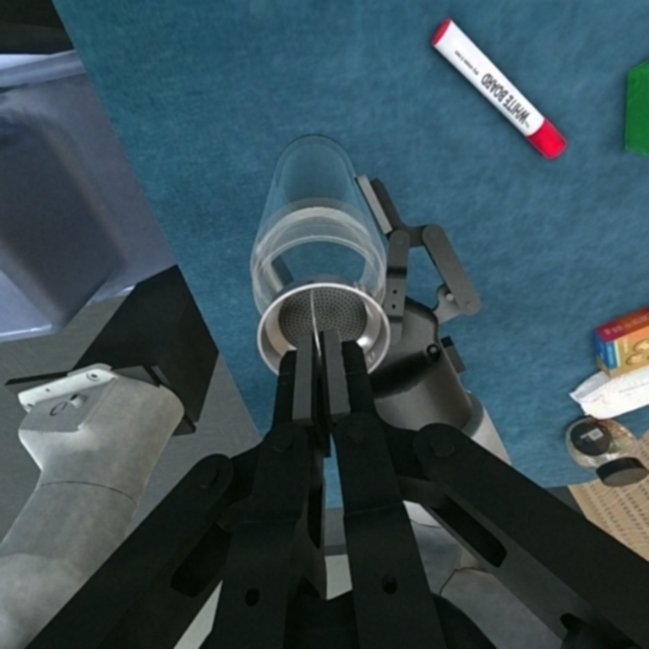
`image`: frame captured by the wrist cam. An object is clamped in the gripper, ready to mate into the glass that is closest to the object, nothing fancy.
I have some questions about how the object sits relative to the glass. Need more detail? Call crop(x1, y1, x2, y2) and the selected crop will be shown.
crop(220, 200, 420, 400)
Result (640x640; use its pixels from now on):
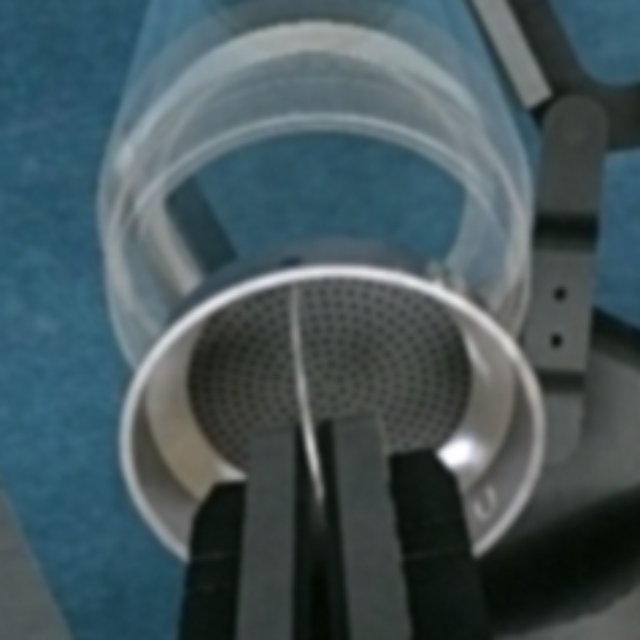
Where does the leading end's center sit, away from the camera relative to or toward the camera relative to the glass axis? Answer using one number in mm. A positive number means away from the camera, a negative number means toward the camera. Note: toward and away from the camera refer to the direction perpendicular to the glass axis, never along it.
-0.6
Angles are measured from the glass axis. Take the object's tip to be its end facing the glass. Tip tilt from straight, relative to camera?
5° away from the camera.
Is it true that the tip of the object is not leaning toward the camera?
Yes
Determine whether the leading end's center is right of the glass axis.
Yes
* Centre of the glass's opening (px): (319, 308)
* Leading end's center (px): (330, 386)
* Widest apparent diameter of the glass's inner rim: 382 px
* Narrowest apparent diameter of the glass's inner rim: 313 px
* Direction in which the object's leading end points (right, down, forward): [-0.04, -0.58, 0.82]
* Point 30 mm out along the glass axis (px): (326, 448)
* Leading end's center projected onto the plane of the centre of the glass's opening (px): (325, 305)
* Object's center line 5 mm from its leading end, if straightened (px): (331, 411)
